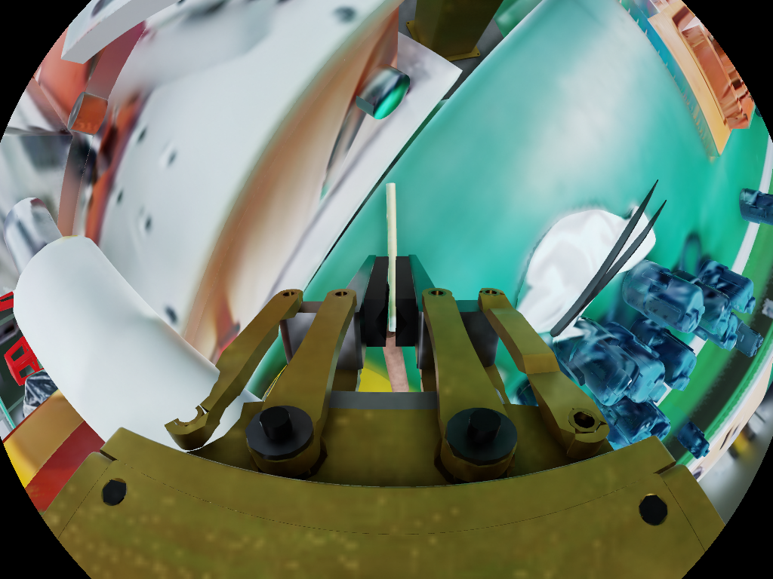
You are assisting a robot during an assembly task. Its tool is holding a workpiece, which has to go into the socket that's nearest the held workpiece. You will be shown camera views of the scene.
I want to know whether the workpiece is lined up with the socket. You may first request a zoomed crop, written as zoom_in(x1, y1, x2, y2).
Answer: zoom_in(340, 260, 440, 360)
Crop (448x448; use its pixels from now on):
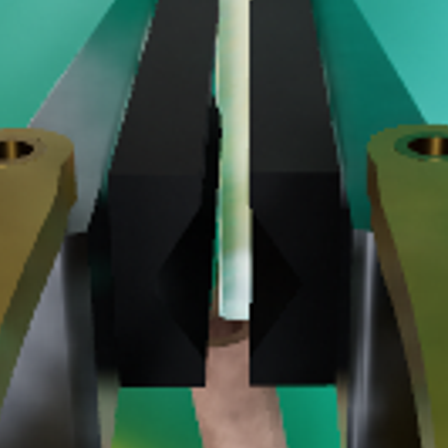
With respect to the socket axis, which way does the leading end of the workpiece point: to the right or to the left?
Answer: Left
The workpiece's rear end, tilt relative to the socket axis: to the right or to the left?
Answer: Right
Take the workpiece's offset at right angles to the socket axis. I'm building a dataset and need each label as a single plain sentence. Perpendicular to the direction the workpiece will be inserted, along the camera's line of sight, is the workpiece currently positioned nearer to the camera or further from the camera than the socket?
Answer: It is positioned further from the camera.
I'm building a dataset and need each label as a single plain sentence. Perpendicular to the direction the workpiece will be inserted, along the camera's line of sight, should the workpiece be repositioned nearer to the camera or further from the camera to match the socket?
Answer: It should be repositioned nearer to the camera.
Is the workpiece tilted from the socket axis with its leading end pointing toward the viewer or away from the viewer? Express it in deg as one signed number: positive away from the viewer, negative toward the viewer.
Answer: -6
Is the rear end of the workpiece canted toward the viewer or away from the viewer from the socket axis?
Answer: Away
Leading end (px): (239, 313)
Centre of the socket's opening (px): (221, 326)
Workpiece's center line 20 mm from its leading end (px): (237, 174)
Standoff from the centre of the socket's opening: 0.7 mm
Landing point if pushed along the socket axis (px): (240, 317)
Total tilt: 11°
